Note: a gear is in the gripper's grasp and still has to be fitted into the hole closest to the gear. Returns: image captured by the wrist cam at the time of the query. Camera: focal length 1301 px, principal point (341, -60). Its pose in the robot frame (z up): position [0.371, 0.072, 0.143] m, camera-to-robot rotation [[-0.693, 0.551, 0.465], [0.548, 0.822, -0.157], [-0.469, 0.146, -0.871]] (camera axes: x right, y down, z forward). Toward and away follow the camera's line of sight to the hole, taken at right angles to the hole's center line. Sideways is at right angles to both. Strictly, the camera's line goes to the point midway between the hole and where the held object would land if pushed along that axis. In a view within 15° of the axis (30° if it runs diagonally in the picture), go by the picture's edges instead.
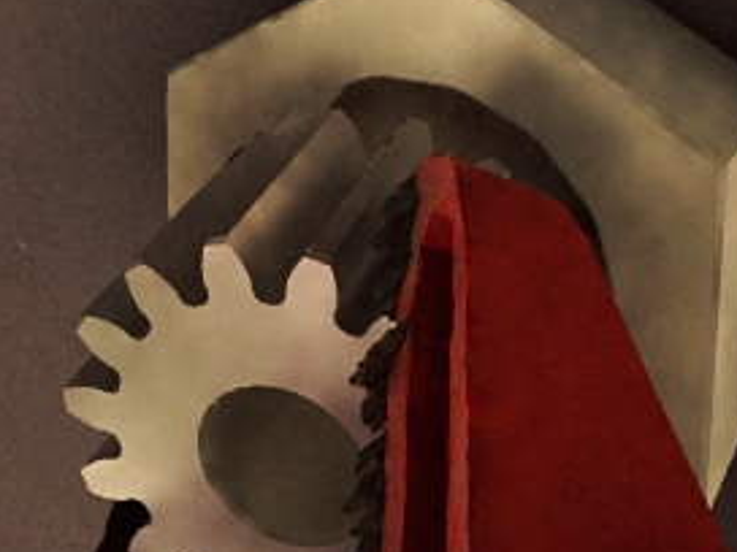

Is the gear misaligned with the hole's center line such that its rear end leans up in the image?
no
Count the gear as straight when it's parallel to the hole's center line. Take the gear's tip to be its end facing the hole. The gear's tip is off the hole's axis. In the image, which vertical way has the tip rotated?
Up
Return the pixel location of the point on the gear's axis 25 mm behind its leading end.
(284, 465)
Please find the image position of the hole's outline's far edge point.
(287, 388)
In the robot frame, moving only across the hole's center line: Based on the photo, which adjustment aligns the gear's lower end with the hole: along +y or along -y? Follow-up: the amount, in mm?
+y, 0.3 mm
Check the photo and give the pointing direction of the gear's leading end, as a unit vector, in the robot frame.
[0.00, -0.19, -0.98]
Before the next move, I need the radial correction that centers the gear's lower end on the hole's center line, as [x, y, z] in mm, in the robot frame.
[-0.2, 0.3, 0.0]
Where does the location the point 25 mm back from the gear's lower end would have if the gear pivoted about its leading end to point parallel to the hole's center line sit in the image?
(251, 416)
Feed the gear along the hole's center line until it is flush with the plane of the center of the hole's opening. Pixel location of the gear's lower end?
(408, 279)
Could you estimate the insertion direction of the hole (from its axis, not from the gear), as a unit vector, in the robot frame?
[0.00, 0.00, -1.00]
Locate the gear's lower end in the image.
(383, 300)
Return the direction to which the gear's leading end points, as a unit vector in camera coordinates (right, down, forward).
[0.36, -0.30, 0.88]
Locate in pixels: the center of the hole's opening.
(410, 280)
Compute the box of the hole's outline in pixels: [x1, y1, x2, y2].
[233, 76, 613, 478]
